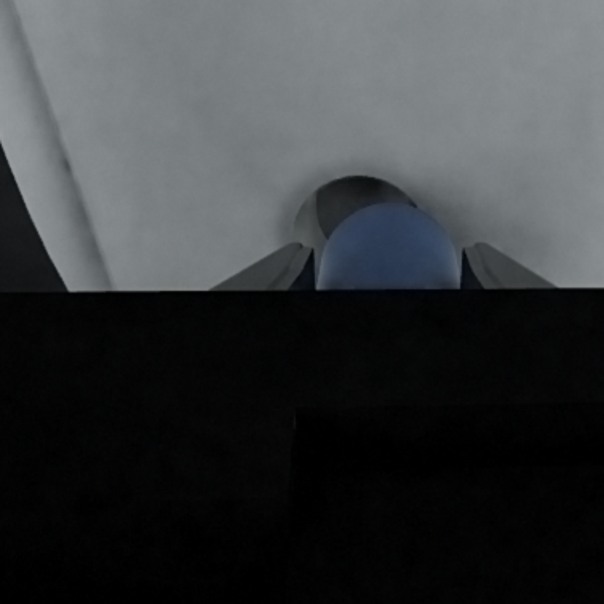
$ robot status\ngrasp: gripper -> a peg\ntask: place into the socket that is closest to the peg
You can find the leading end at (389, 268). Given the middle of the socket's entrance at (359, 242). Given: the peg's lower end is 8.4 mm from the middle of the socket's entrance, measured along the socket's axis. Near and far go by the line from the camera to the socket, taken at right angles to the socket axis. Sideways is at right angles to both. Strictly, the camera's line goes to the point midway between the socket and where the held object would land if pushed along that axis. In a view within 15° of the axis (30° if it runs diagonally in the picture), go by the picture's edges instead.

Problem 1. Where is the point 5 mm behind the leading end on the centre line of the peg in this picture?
(388, 279)
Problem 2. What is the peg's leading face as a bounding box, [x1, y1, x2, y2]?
[320, 201, 456, 334]
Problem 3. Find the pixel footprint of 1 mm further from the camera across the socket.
7.7
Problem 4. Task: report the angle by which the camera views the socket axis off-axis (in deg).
22
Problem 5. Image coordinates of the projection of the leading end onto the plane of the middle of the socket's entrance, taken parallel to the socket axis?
(400, 244)
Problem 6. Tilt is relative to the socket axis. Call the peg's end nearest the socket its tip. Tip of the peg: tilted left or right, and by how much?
Left by 5°
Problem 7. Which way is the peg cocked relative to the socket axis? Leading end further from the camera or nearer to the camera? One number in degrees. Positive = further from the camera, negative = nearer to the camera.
+8
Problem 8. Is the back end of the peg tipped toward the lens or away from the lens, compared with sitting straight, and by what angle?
Toward the lens, 8°
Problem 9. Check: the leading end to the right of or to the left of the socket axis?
Right
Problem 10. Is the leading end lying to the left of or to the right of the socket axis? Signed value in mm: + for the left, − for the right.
-5
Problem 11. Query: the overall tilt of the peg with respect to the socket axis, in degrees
10
